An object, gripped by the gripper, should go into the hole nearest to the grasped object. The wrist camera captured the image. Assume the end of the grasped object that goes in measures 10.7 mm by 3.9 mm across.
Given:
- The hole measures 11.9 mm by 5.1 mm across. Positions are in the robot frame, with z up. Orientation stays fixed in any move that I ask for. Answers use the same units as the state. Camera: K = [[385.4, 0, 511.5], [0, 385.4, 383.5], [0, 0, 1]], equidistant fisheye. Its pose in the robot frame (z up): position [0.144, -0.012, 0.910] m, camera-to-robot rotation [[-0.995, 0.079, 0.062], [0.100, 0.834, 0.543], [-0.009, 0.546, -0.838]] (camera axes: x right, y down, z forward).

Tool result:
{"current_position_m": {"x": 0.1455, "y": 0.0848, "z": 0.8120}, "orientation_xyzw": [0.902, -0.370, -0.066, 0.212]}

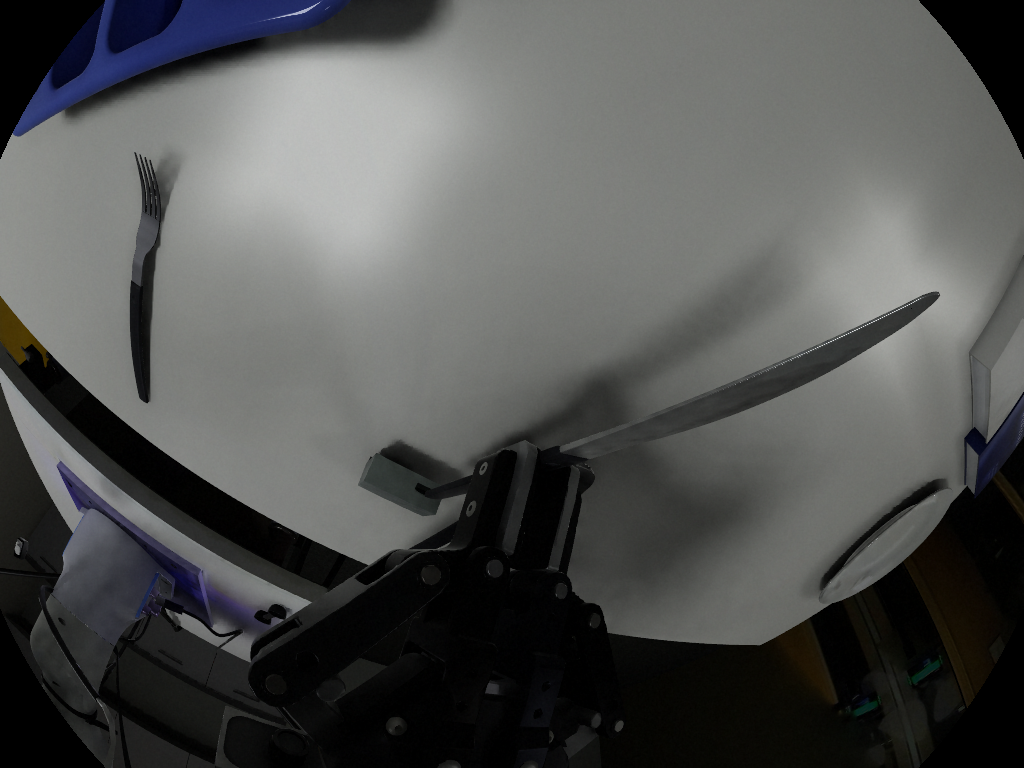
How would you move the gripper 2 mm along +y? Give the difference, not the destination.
{"x": 0.0000, "y": 0.0020, "z": 0.0000}

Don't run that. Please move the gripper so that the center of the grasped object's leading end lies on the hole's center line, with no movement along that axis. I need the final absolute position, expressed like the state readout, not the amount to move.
{"x": 0.1464, "y": 0.0821, "z": 0.8093}
